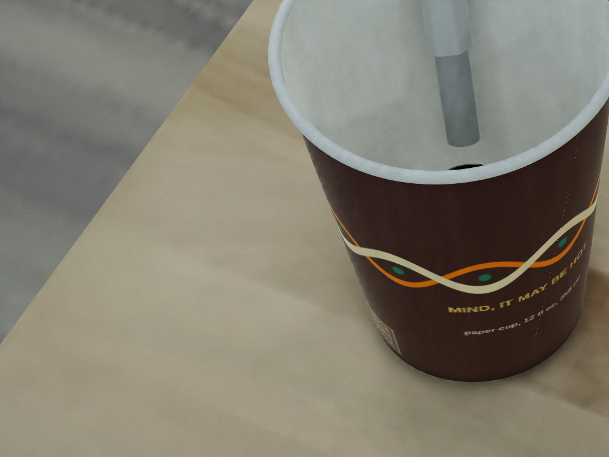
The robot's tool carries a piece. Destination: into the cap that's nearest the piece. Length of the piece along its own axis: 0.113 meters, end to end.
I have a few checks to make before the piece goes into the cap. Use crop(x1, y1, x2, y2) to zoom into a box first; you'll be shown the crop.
crop(379, 0, 609, 230)
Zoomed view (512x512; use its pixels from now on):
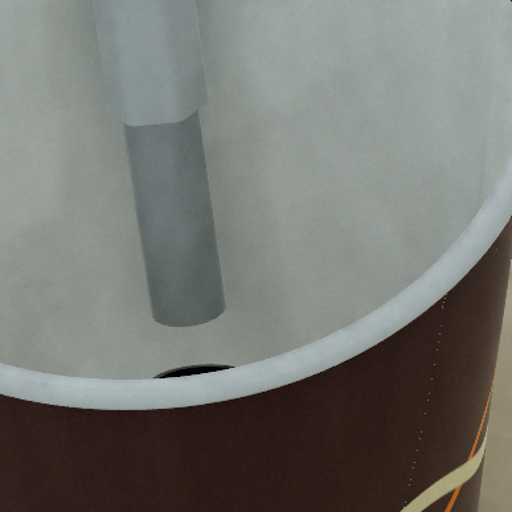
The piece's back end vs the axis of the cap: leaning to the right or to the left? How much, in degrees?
3 degrees left
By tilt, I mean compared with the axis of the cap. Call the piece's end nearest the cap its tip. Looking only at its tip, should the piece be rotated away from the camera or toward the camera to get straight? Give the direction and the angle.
Toward the camera, 10°
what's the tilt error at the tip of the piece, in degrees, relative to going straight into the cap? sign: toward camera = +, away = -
-10°
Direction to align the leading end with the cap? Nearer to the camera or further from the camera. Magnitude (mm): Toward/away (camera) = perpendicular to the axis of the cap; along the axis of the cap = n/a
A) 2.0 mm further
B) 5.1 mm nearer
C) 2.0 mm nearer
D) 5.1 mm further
C
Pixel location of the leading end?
(188, 308)
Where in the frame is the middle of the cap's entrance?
(199, 380)
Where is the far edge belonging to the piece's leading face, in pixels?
(187, 290)
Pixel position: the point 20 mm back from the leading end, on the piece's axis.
(166, 157)
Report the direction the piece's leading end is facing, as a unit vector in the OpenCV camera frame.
[0.16, 0.86, 0.49]
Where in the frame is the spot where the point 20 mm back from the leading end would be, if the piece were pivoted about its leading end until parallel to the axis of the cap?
(175, 145)
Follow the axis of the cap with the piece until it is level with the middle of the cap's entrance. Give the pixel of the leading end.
(194, 375)
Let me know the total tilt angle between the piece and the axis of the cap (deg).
10
